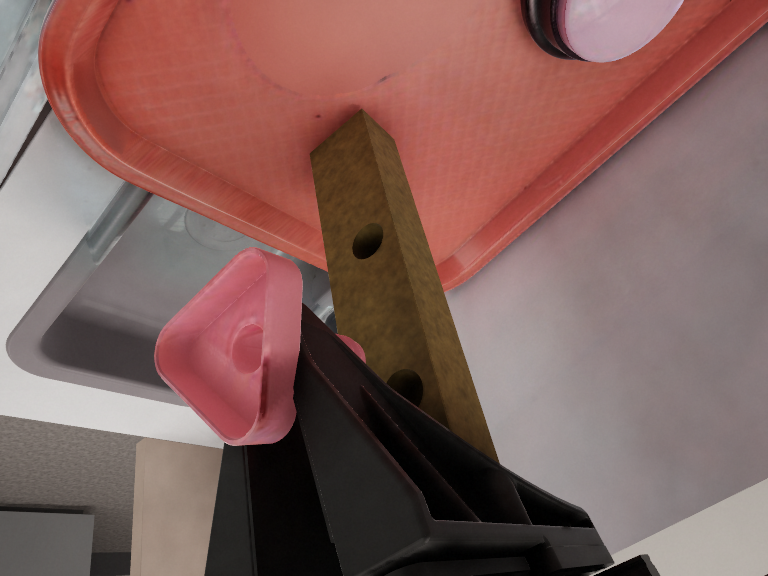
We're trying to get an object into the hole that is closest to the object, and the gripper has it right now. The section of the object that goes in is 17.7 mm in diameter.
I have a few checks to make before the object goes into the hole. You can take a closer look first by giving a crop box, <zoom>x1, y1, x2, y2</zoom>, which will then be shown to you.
<zoom>120, 170, 460, 510</zoom>
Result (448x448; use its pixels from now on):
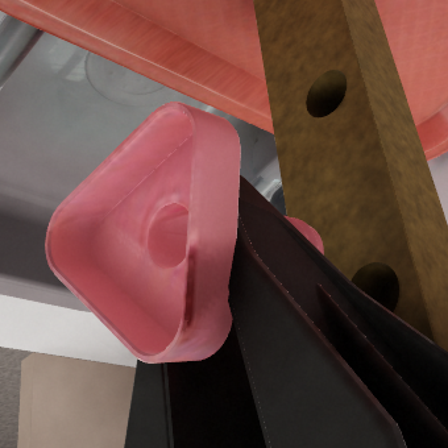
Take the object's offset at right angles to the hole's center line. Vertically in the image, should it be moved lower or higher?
Lower
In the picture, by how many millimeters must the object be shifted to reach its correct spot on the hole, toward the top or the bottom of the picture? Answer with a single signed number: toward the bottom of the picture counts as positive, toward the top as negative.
+3.1 mm
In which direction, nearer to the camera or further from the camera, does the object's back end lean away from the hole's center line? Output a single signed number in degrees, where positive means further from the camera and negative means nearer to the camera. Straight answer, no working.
-9
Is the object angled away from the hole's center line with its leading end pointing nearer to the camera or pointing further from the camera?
Further
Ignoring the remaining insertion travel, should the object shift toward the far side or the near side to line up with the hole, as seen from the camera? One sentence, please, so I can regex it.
It should shift toward the near side.
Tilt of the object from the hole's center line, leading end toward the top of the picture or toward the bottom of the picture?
Up
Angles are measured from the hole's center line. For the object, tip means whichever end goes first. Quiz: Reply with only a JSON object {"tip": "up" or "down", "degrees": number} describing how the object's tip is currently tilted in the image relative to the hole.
{"tip": "up", "degrees": 8}
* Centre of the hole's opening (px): [372, 294]
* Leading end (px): [302, 254]
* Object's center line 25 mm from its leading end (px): [236, 245]
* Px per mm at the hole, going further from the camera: 2.8
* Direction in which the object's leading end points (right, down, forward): [0.55, 0.21, 0.81]
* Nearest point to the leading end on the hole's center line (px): [313, 272]
